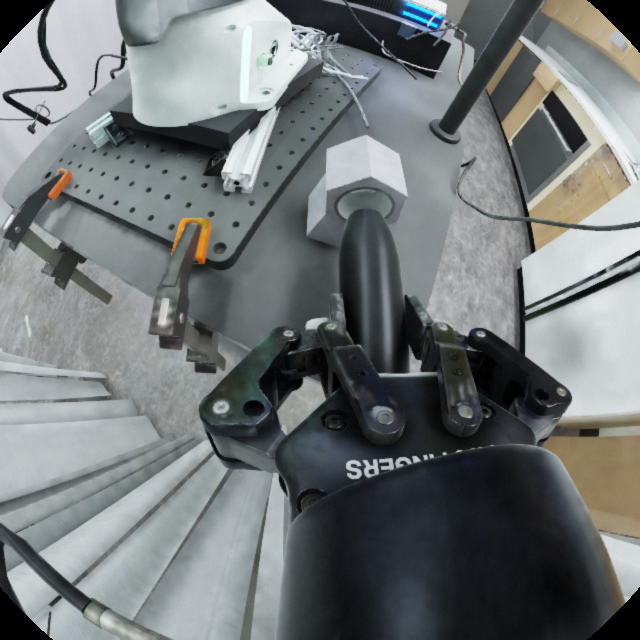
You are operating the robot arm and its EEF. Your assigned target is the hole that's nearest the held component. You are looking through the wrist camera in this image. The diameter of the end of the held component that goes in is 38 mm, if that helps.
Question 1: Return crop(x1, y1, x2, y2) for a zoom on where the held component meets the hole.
crop(250, 130, 540, 420)
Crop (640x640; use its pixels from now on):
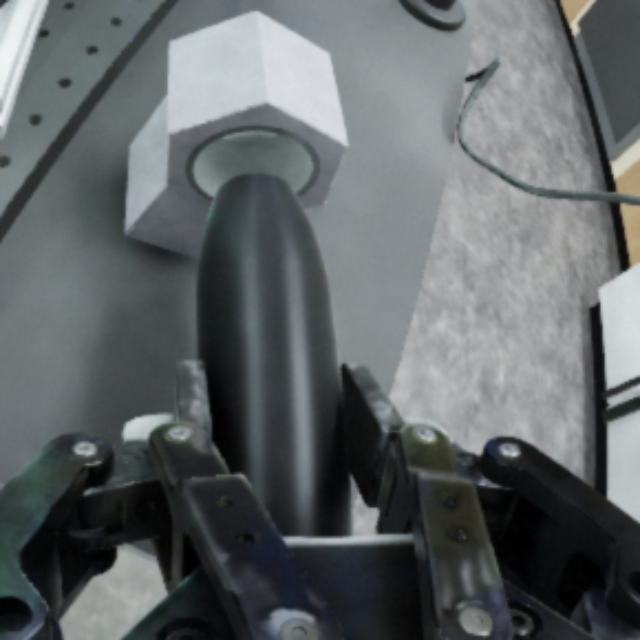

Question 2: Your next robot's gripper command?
It's lined up and straight, so push it straight in.

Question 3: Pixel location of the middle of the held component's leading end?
(254, 194)

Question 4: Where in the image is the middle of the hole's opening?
(253, 170)

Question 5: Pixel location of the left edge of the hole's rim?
(193, 174)

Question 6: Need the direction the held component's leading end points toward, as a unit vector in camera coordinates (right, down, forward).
[0.00, -0.95, 0.31]

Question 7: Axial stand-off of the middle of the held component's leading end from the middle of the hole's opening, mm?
10.1 mm

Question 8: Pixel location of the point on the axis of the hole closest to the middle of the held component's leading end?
(254, 195)

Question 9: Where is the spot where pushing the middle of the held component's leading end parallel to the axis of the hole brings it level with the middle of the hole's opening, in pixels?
(252, 170)

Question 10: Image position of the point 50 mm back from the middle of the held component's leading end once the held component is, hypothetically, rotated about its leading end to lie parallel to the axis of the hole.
(262, 338)
